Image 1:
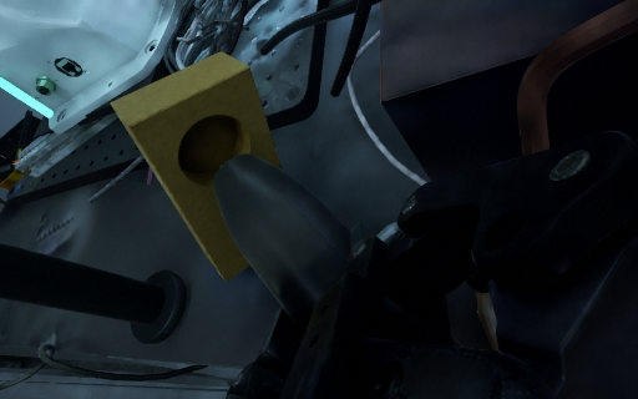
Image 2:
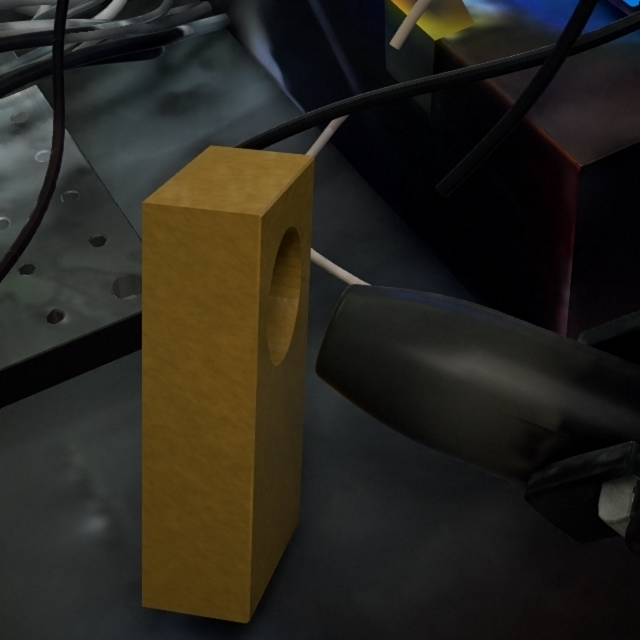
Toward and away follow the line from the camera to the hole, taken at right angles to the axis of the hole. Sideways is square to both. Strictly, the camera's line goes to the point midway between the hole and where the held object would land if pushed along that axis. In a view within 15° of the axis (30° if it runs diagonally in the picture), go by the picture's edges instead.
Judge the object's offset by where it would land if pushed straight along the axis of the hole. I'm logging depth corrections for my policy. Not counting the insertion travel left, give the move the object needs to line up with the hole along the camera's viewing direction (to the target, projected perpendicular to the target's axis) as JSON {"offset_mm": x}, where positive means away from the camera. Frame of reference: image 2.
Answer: {"offset_mm": -3.9}
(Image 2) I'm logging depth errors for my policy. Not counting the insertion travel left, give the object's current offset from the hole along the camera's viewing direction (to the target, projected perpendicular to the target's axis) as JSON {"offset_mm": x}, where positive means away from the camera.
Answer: {"offset_mm": 3.9}
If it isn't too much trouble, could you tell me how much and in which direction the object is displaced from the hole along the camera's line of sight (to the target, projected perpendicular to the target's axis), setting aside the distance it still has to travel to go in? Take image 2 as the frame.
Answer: 3.9 mm away from the camera
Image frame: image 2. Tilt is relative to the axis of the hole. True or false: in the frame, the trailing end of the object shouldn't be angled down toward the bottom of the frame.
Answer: True
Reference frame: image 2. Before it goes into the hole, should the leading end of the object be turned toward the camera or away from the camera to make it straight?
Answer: away
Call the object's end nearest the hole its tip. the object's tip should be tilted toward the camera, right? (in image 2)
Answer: no
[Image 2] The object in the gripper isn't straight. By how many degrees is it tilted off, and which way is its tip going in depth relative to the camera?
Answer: 6°, tip toward the camera
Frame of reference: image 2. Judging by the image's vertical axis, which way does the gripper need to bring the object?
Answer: Up
